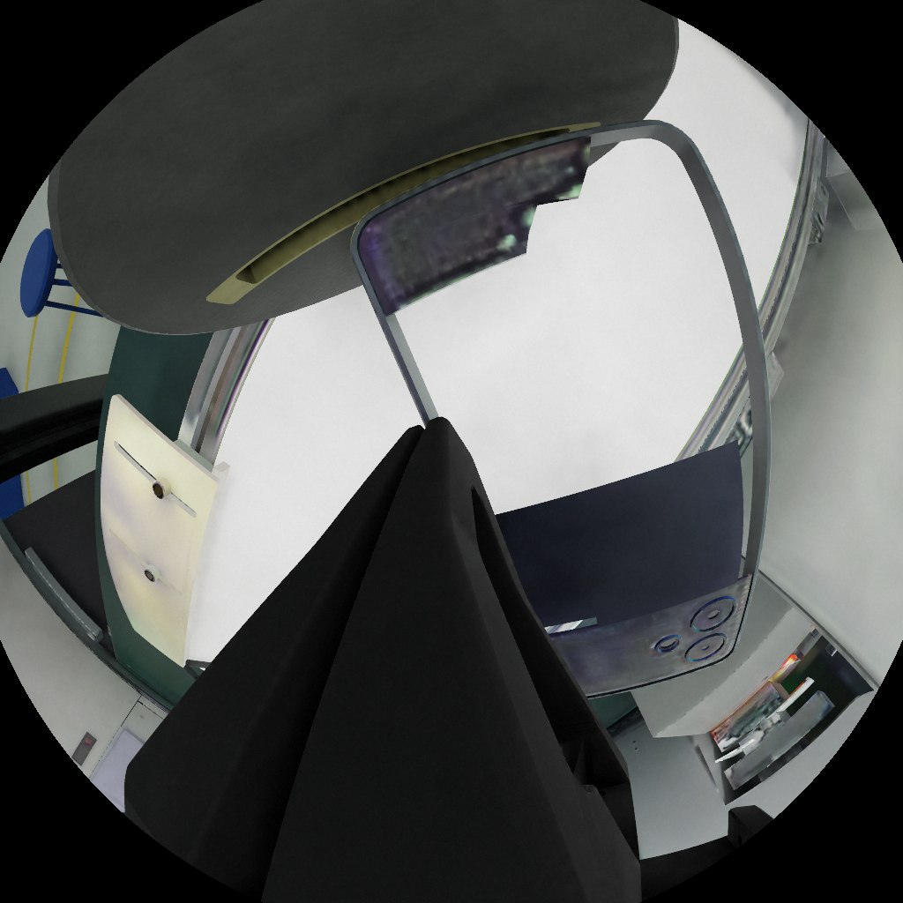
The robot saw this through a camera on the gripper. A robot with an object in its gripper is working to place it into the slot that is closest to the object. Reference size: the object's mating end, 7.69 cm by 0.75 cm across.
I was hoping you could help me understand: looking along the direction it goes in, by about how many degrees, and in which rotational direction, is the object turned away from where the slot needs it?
14° counterclockwise
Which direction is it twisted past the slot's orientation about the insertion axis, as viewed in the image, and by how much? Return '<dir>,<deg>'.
counterclockwise,14
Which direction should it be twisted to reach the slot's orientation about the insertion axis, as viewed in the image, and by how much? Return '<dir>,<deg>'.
clockwise,14
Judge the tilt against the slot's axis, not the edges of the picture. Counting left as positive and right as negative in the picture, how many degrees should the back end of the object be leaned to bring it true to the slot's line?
-3°
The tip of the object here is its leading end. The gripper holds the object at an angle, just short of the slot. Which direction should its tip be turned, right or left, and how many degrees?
Left, 3 degrees
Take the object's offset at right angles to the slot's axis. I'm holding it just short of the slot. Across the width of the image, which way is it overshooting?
To the right.
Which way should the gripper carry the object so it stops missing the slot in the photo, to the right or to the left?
It should carry it to the left.
